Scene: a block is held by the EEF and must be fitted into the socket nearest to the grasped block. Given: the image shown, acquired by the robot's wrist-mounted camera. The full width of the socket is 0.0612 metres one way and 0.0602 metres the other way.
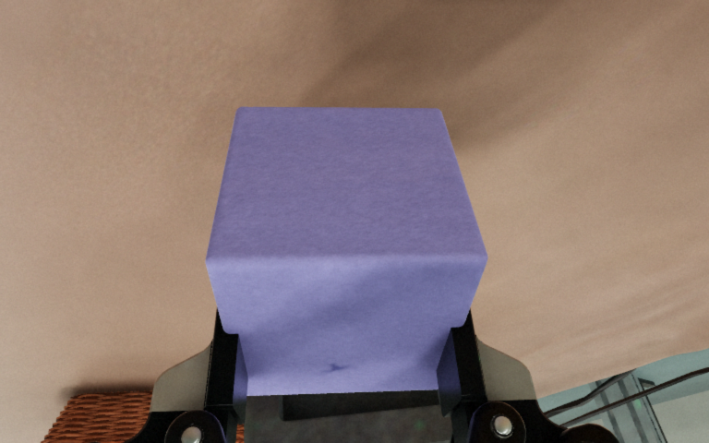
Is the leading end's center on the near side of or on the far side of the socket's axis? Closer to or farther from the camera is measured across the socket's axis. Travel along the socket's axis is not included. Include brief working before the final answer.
Leading end at (339, 311), socket at (357, 331)
Gap along the axis ≈ 24.3 mm
Pushed straight in, it lands at (338, 337)
Its miss has a component of 7.9 px to the near side
Scale that way ≈ 2.49 px/mm
Offset = 7.9 / 2.49 = 3.2 mm
So: near side
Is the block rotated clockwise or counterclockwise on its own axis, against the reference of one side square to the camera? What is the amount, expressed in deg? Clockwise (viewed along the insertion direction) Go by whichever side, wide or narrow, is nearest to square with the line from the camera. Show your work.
Across its leading end, its midline runs from (249, 313) to (426, 309)
Square to the camera, that would run from (250, 308) to (426, 314)
So it's rolled about 4° counterclockwise
So: counterclockwise, 4°
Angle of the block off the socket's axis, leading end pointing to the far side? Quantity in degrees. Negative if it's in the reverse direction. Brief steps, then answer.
Leading end at (339, 311)
50 mm back along its center line: (343, 205)
If it were straight, that would be at (341, 231)
The difference has a component of 28.3 px to the far side
At about 3.14 px/mm, that's 28.3 / 3.14 = 9.0 mm
Its back end leans asin(9.0 / 50) = 10° that way, so its leading end points to the near side
So: -10
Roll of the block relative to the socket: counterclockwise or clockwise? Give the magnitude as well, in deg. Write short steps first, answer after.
Across its leading end, its midline runs from (249, 313) to (426, 309)
Matched to the socket, that would run from (249, 318) to (425, 305)
So it's rolled about 4° clockwise
So: clockwise, 4°
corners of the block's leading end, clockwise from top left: (257, 247), (414, 245), (441, 391), (240, 398)
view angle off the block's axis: 34°
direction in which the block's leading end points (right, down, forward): [-0.04, 0.70, 0.71]
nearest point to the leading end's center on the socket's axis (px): (360, 304)
